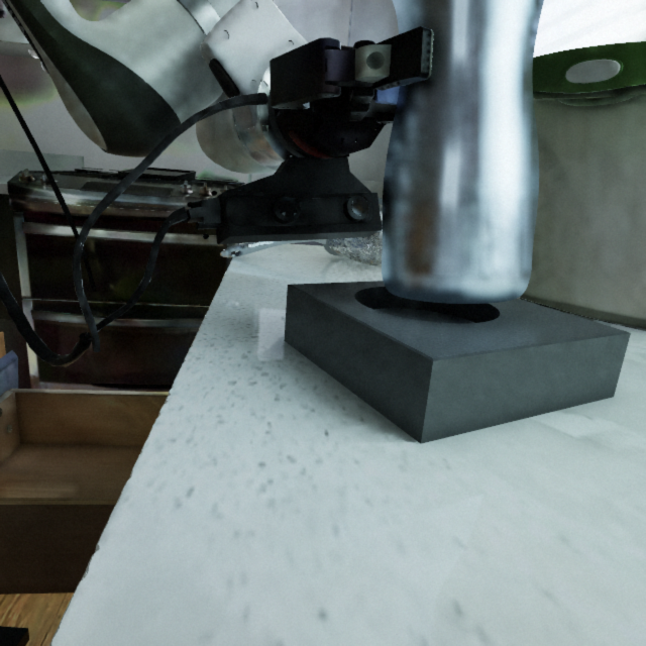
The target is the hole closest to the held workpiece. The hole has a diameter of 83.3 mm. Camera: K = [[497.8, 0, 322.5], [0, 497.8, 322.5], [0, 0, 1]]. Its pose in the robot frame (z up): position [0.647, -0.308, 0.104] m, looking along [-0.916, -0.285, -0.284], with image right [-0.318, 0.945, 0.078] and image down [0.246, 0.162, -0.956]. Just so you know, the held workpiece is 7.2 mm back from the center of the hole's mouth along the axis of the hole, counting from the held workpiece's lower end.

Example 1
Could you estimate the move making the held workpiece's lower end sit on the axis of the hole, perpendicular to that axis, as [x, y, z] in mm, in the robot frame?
[3.8, -14.0, 0.0]

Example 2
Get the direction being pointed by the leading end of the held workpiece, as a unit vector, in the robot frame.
[0.03, 0.10, -0.99]

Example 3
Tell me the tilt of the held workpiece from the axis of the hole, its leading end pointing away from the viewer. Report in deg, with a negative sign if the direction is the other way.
-2

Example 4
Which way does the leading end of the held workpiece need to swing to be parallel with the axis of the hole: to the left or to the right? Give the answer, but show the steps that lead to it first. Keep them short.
Leading end at (452, 292)
50 mm back along its center line: (457, 204)
If it were straight, that would be at (466, 204)
The difference has a component of 8.9 px to the left
At about 1.86 px/mm, that's 8.9 / 1.86 = 4.8 mm
Its tail end leans asin(4.8 / 50) = 6° that way, so its leading end points to the right
So: left
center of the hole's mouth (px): (425, 302)
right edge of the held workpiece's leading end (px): (521, 295)
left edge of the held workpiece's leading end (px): (387, 290)
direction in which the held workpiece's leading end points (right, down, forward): [0.00, 0.97, 0.22]
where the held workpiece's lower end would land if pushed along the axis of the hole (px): (450, 304)
